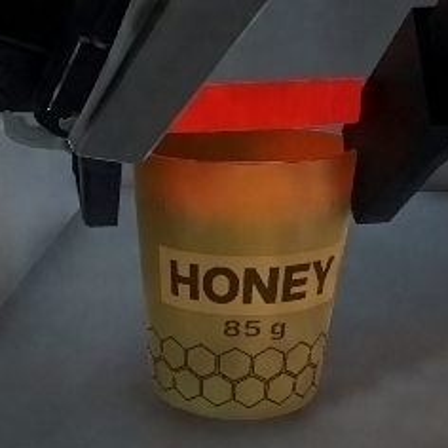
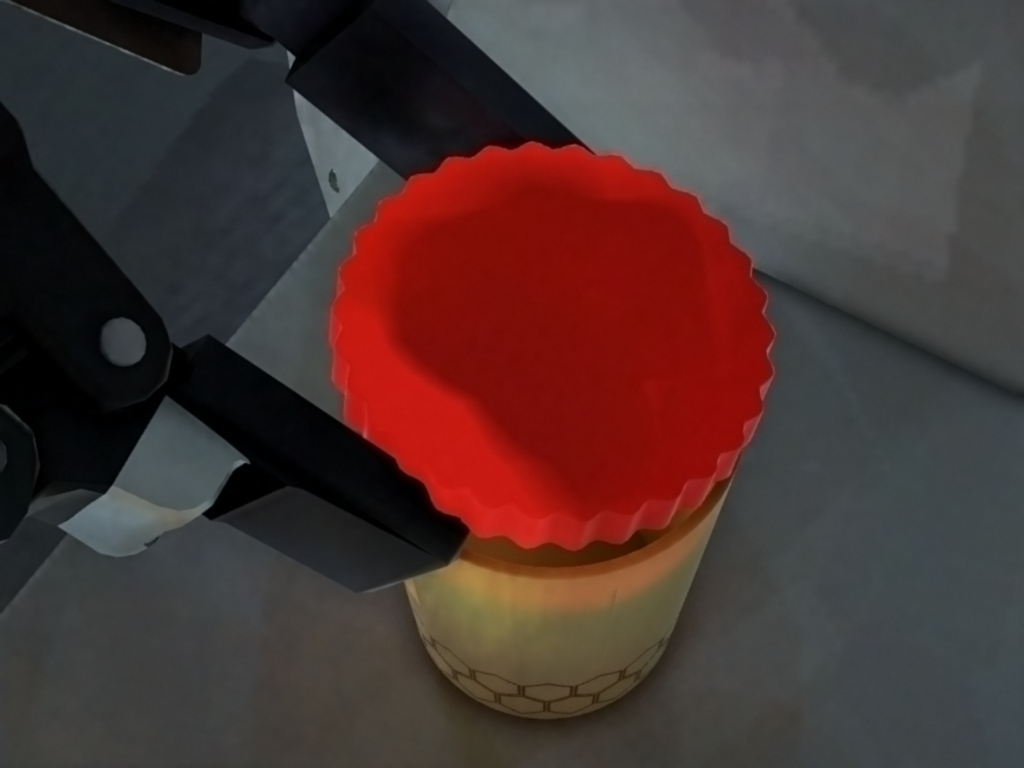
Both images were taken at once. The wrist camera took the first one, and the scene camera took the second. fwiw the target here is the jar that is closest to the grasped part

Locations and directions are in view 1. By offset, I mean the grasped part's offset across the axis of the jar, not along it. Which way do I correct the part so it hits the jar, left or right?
right
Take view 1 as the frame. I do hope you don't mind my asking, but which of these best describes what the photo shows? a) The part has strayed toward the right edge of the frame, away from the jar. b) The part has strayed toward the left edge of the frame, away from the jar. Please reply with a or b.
b
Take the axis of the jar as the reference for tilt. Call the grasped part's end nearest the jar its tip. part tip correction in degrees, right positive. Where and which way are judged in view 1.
-2
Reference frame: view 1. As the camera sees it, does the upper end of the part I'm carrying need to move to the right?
Yes
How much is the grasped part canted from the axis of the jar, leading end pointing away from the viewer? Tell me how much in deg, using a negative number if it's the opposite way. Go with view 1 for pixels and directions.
-6
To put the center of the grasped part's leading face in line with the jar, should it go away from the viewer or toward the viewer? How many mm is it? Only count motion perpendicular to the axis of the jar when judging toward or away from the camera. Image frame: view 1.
3 mm away
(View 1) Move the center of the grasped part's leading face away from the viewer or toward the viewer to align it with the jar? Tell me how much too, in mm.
3 mm away
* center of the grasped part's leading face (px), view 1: (226, 126)
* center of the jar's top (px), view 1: (244, 142)
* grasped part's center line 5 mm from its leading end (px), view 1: (227, 99)
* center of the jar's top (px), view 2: (552, 402)
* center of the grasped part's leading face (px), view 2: (547, 354)
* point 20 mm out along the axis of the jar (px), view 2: (555, 304)
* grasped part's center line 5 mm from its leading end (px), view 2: (553, 331)
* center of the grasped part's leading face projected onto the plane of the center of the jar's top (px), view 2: (547, 370)
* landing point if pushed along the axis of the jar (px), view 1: (226, 144)
